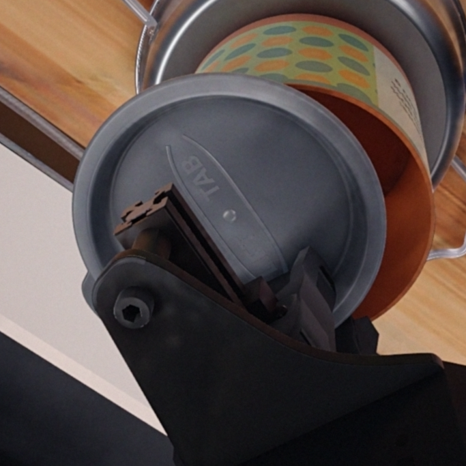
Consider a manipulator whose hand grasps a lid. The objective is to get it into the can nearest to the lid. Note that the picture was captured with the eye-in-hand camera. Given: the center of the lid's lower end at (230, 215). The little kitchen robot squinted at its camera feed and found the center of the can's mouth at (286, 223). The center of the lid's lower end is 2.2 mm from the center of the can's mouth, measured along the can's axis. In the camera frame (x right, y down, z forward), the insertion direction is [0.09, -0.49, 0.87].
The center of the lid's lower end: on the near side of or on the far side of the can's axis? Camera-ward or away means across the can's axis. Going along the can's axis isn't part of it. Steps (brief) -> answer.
Leading end at (230, 215), can at (286, 223)
Gap along the axis ≈ 2.2 mm
Pushed straight in, it lands at (231, 210)
Its miss has a component of 5.7 px to the near side
Scale that way ≈ 4.1 px/mm
Offset = 5.7 / 4.1 = 1.4 mm
=> near side
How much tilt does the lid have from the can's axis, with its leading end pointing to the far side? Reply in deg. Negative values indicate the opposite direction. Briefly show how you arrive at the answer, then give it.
Leading end at (230, 215)
10 mm back along its center line: (223, 236)
If it were straight, that would be at (225, 237)
The difference has a component of 1.4 px to the near side
At about 4.28 px/mm, that's 1.4 / 4.28 = 0.3 mm
Its back end leans asin(0.3 / 10) = 2° that way, so its leading end points to the far side
=> +2
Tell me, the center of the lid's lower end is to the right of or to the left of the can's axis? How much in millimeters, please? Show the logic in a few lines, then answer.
Leading end at (230, 215), can at (286, 223)
Gap along the axis ≈ 2.2 mm
Pushed straight in, it lands at (231, 210)
Its miss has a component of 56.9 px left
Scale that way ≈ 4.64 px/mm
Offset = 56.9 / 4.64 = 12.3 mm
=> left, 12.3 mm
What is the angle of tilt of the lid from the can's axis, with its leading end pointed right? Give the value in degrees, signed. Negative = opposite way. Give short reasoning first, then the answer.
Leading end at (230, 215)
10 mm back along its center line: (223, 236)
If it were straight, that would be at (225, 237)
The difference has a component of 2.6 px left
At about 4.91 px/mm, that's 2.6 / 4.91 = 0.5 mm
Its back end leans asin(0.5 / 10) = 3° that way, so its leading end points right
=> +3
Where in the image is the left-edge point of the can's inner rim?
(146, 205)
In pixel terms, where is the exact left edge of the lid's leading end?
(107, 196)
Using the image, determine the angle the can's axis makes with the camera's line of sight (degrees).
28 deg
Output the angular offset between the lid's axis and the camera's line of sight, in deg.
27 deg
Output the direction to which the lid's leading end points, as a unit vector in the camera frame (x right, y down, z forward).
[0.14, -0.46, 0.88]
